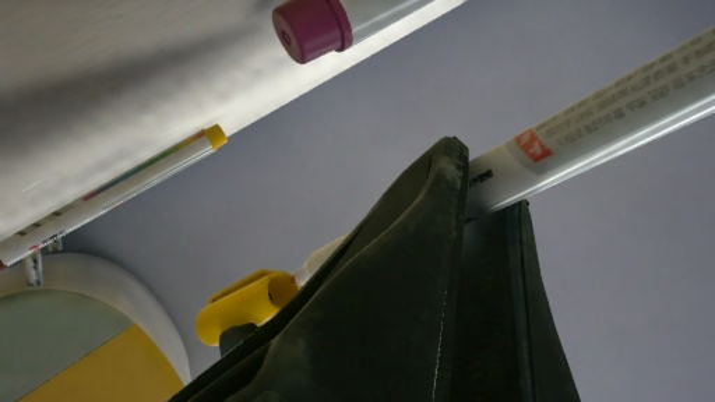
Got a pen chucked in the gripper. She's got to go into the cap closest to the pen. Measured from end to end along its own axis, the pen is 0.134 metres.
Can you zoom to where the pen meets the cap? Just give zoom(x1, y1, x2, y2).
zoom(210, 200, 350, 340)
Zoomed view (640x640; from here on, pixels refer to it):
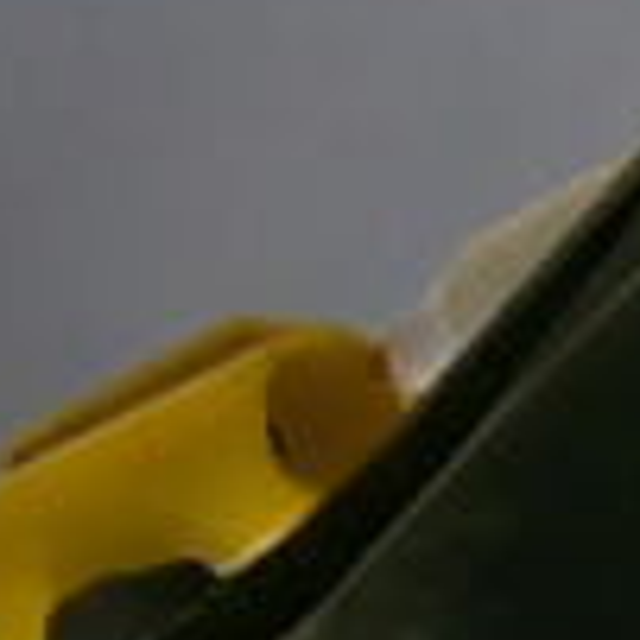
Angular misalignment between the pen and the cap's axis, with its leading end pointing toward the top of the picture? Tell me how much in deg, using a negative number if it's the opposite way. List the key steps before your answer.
Leading end at (373, 375)
10 mm back along its center line: (473, 325)
If it were straight, that would be at (472, 324)
The difference has a component of 0.6 px toward the bottom of the picture
At about 19.21 px/mm, that's 0.6 / 19.21 = 0.0 mm
Its tail end leans asin(0.0 / 10) = 0° that way
=> 0
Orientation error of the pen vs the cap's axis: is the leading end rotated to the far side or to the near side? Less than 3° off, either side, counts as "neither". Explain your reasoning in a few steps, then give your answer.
If it were straight, the pen would be seen about 35° from end-on
It's seen about 35° from end-on
Its tail end leans 35 - 35 = 0°
=> neither
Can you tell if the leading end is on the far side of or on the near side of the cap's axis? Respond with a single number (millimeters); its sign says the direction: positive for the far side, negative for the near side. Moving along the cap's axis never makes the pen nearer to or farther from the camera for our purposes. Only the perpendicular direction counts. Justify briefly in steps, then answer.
Leading end at (373, 375), cap at (334, 415)
Gap along the axis ≈ 9.2 mm
Pushed straight in, it lands at (289, 418)
Its miss has a component of 42.3 px to the near side
Scale that way ≈ 14.83 px/mm
Offset = 42.3 / 14.83 = 2.9 mm
=> -2.9
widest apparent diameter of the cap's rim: 165 px
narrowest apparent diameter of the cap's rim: 136 px
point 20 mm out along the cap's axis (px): (528, 318)
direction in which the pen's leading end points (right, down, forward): [-0.58, 0.34, 0.74]
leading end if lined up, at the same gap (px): (420, 372)
